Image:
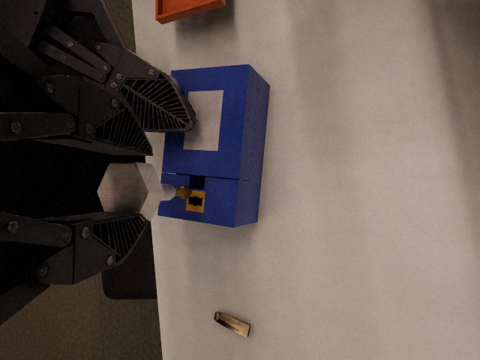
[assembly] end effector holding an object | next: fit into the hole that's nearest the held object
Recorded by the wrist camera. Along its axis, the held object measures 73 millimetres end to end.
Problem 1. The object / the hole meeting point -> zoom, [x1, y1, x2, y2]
[140, 170, 240, 270]
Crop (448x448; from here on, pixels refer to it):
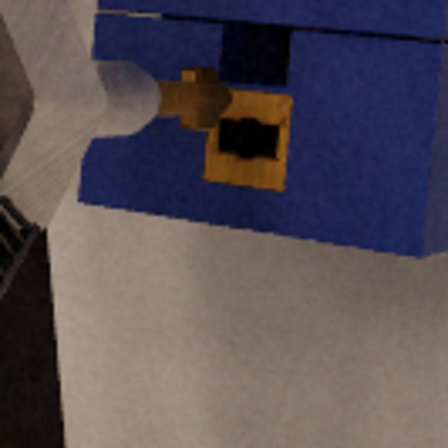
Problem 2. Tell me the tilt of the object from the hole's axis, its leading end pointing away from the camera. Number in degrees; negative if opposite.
-1
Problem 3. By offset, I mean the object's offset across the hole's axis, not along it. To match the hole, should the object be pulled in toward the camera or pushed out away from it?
Pushed out
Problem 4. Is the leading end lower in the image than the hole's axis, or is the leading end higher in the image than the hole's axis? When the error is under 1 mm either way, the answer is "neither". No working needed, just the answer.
higher
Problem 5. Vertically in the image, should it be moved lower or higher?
Lower
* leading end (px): (226, 97)
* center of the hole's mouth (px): (246, 138)
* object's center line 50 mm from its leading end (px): (32, 98)
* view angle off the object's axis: 34°
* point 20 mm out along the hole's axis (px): (183, 140)
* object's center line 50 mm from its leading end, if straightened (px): (36, 95)
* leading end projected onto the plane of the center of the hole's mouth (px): (254, 98)
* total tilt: 1°
